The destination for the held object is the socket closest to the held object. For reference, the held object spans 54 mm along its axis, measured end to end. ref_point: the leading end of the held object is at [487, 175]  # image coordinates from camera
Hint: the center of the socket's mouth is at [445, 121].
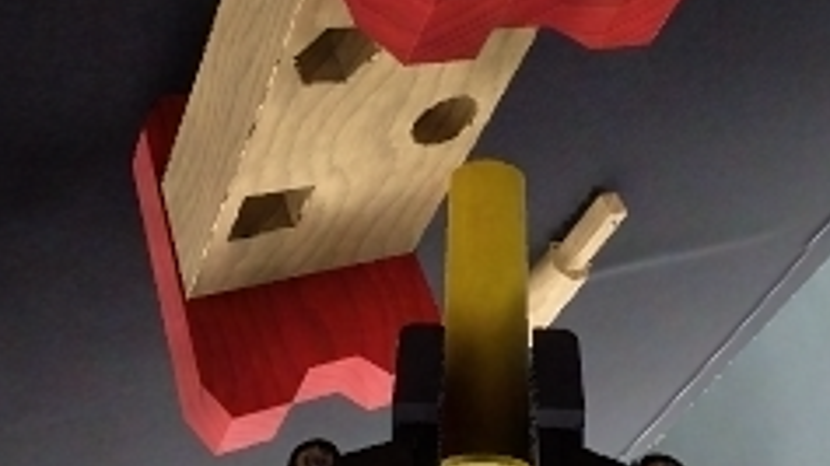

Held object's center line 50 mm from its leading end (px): [485, 448]
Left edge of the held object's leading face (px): [451, 179]
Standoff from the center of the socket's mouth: 16.4 mm
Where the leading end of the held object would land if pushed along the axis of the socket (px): [455, 112]
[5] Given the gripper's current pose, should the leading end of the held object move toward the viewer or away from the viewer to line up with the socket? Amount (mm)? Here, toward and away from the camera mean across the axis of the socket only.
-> Away, 1.3 mm
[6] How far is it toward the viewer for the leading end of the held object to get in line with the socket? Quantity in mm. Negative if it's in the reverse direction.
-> -1.3
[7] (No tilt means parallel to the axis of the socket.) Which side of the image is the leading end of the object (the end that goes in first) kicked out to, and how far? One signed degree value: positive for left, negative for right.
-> -24°
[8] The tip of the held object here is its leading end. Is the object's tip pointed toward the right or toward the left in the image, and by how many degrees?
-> Toward the right, 24°
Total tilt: 25°
